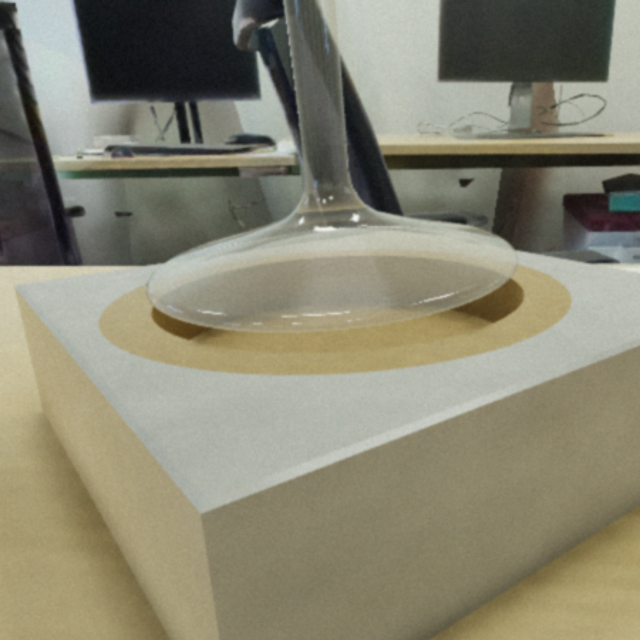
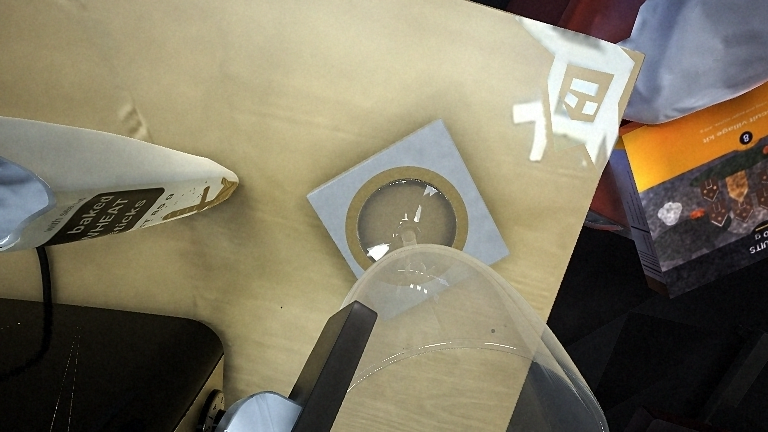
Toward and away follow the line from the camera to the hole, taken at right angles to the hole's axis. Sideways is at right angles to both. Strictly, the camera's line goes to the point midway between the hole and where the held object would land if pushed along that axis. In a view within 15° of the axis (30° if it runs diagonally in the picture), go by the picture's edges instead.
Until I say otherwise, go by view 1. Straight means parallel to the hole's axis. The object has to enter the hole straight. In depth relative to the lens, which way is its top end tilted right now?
Toward the lens
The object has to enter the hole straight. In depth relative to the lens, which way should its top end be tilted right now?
Away from the lens
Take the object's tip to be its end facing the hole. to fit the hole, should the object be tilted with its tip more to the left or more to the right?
left
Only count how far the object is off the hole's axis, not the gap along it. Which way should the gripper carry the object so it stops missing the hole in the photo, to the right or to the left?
It should carry it to the right.
